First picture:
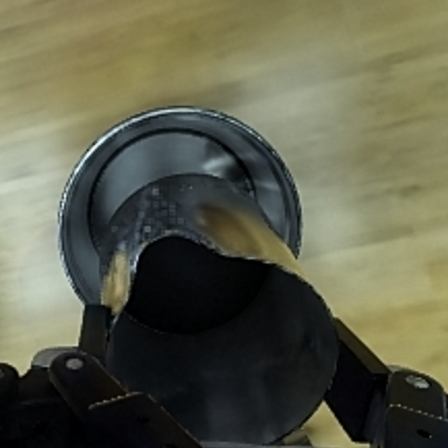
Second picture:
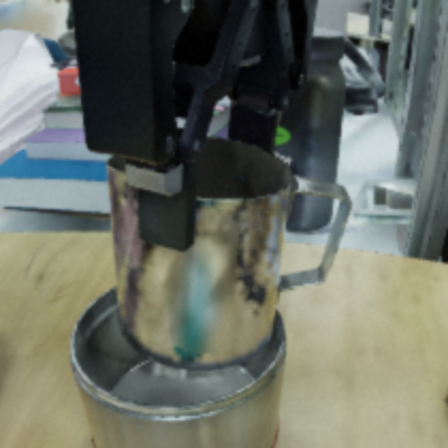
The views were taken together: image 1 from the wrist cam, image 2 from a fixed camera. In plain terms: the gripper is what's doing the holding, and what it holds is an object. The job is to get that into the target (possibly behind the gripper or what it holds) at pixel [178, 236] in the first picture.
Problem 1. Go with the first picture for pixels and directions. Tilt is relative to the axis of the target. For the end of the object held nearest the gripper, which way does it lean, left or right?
right

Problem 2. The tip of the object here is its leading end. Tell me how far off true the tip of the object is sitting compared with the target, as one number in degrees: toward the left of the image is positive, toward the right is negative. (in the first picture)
2°

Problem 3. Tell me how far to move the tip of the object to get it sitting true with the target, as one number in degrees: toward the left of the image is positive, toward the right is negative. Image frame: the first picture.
-2°

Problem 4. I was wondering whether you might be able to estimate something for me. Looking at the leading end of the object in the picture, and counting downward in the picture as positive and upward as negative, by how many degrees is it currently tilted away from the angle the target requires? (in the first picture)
-6°

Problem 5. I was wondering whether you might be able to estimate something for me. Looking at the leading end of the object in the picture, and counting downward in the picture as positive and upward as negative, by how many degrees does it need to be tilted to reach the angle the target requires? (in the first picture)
+6°

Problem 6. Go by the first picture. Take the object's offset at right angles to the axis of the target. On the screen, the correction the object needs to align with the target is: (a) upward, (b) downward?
(a) upward

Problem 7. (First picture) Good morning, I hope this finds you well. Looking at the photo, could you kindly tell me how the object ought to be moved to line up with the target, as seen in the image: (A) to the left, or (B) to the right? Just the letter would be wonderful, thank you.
A
